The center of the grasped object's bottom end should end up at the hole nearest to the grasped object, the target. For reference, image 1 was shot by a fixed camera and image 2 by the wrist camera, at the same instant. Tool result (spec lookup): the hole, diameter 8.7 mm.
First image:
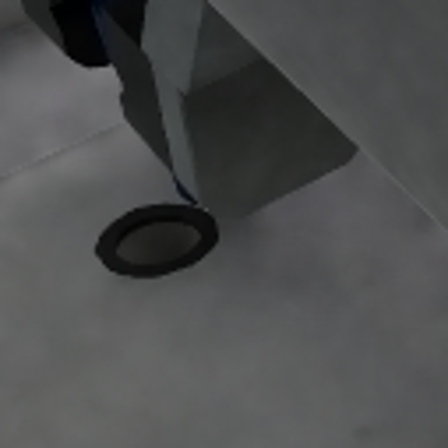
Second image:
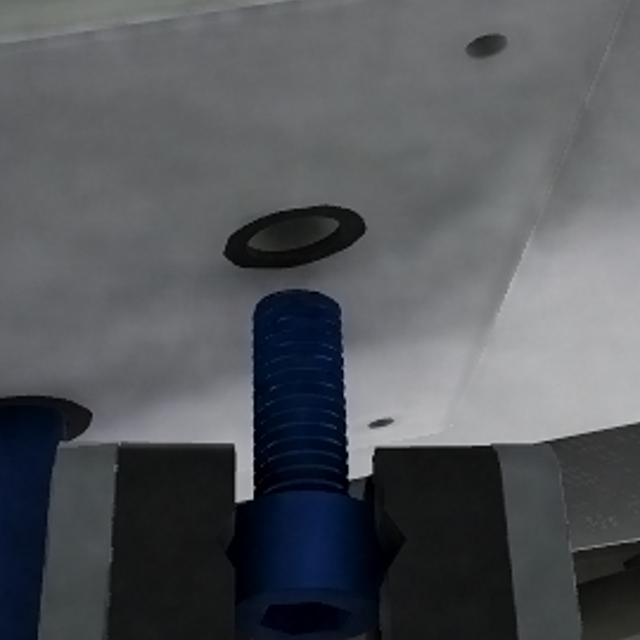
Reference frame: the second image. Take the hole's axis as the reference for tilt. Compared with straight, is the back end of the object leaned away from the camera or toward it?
Toward the camera

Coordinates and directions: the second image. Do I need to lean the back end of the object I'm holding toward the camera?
No.

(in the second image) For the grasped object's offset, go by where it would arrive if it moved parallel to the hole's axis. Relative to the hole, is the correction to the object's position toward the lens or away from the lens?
Toward the lens

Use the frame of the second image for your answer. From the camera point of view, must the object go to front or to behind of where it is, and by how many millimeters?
To front, 8 mm

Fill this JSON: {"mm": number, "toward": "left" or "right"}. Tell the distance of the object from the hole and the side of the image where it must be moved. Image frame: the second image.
{"mm": 1, "toward": "right"}
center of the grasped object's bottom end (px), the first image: (217, 180)
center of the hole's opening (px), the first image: (157, 239)
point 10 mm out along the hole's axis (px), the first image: (138, 157)
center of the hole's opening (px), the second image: (294, 239)
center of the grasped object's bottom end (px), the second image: (296, 309)
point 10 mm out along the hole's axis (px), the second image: (318, 345)
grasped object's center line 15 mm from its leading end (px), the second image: (301, 464)
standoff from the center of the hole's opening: 4 mm
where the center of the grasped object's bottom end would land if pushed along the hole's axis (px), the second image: (288, 273)
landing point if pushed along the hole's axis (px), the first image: (223, 210)
